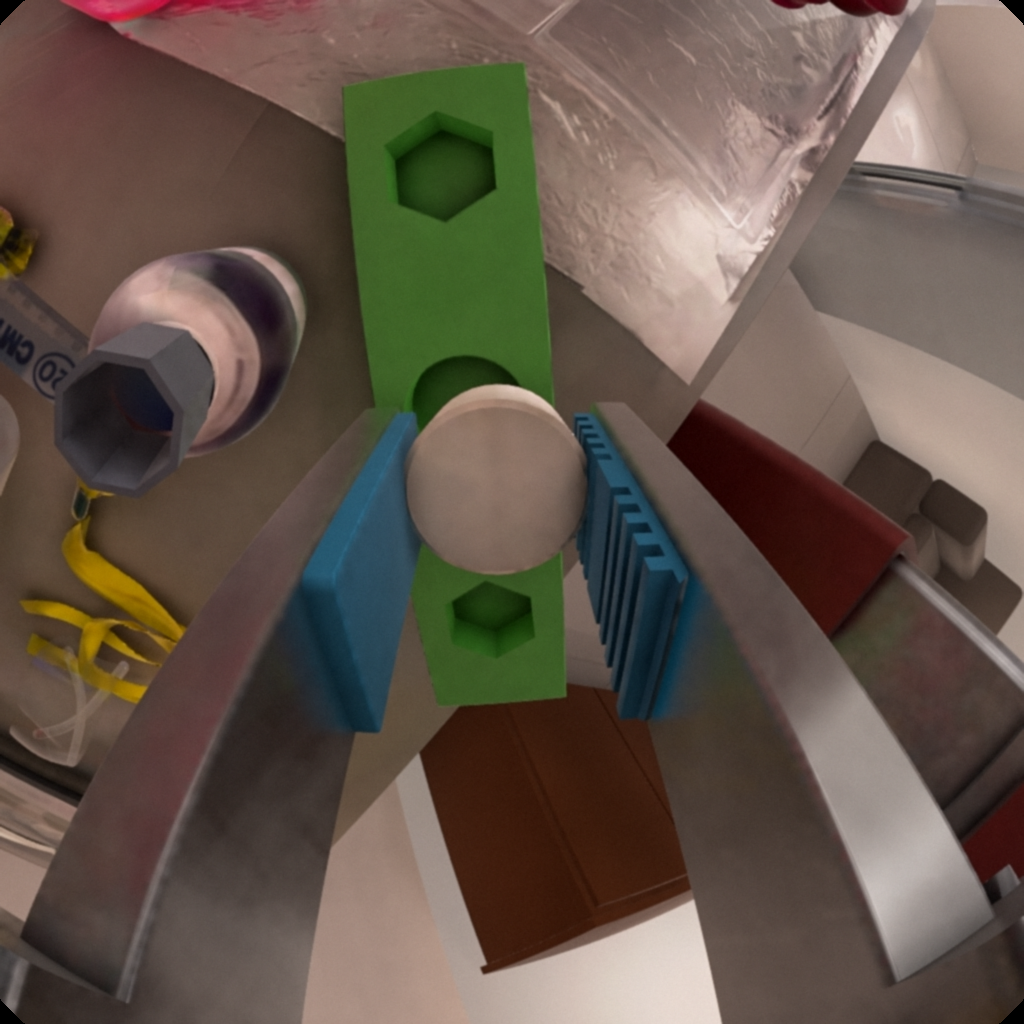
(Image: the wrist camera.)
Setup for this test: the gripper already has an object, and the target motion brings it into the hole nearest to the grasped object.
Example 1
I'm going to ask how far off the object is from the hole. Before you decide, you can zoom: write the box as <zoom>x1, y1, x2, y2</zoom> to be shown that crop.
<zoom>320, 260, 680, 620</zoom>
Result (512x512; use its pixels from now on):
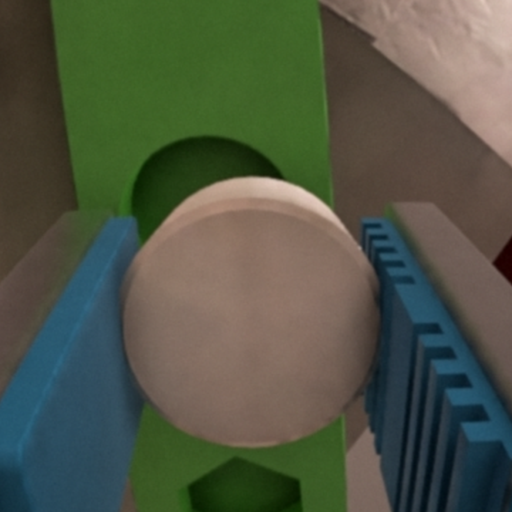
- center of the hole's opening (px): (206, 220)
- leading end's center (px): (252, 278)
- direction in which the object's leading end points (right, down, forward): [-0.02, -0.34, 0.94]
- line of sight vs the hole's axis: 13.1°

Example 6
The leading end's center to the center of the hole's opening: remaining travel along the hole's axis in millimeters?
Hard to tell from nearly end-on: probably 27 to 40 mm. A look from the side would help.
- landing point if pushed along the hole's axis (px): (250, 222)
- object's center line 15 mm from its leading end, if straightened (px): (253, 318)

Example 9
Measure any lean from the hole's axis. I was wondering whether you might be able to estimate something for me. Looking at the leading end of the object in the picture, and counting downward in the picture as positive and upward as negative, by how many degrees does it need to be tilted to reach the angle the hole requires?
-4.3°

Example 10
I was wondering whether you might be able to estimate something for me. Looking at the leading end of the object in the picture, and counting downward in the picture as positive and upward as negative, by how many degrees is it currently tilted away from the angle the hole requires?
+4.3°

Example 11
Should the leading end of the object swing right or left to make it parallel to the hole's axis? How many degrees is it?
1.1° left

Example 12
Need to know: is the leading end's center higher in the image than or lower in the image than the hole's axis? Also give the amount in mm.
0.5 mm lower

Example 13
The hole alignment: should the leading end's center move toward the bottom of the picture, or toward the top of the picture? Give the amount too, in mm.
0.5 mm up
